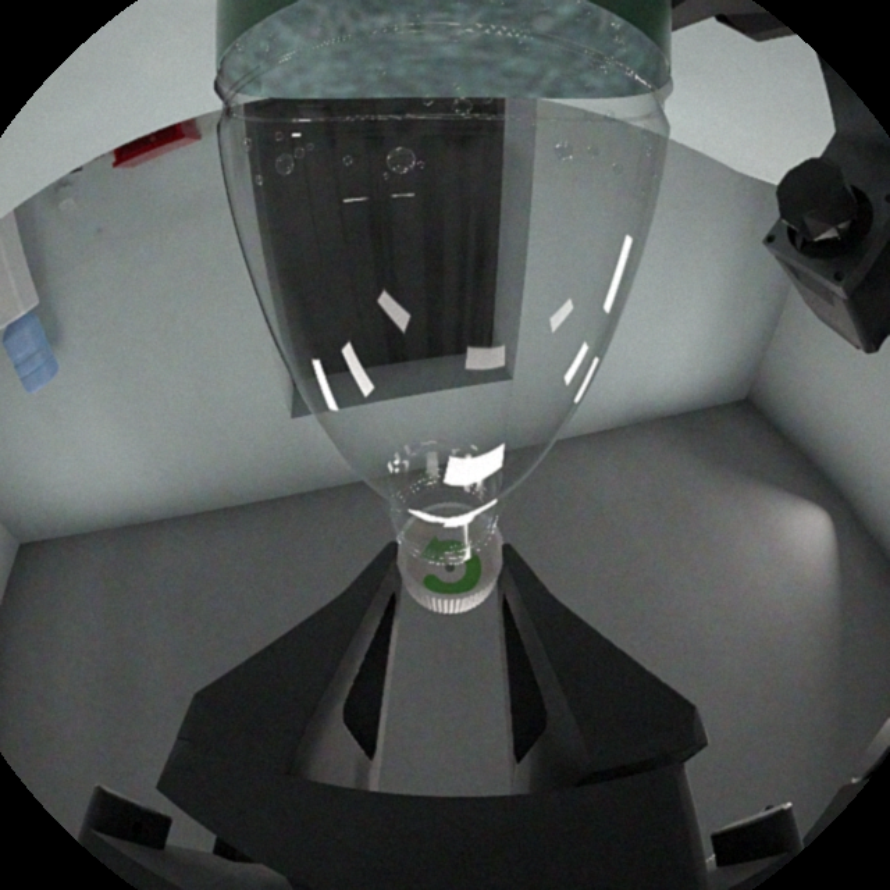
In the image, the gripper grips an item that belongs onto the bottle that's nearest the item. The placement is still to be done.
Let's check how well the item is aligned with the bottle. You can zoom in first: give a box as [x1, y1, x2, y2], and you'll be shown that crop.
[340, 430, 550, 640]
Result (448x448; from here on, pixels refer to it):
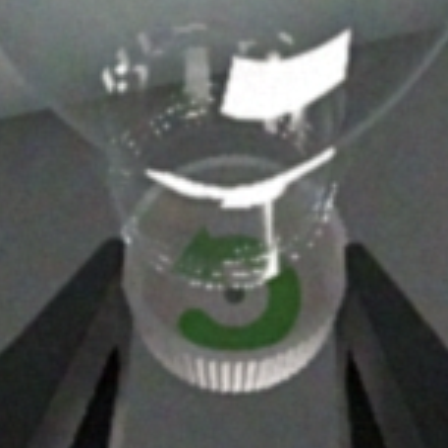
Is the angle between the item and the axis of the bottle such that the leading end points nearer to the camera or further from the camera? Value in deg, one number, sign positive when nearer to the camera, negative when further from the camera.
7
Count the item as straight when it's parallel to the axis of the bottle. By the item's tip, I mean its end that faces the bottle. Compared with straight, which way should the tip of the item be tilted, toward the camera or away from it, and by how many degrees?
Away from the camera, 7°
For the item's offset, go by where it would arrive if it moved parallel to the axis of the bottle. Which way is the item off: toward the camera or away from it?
Toward the camera, 5 mm.
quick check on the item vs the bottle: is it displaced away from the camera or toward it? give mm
toward the camera, 5 mm
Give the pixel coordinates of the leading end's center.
(234, 253)
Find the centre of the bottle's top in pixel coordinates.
(220, 200)
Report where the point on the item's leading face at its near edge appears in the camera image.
(234, 364)
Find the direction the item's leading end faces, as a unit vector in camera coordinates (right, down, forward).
[-0.01, -0.65, -0.76]
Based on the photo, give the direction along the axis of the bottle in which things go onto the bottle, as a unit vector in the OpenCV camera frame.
[0.00, -0.73, -0.68]
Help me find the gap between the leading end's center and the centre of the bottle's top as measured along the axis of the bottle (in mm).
5
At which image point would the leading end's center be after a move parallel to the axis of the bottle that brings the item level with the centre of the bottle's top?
(235, 234)
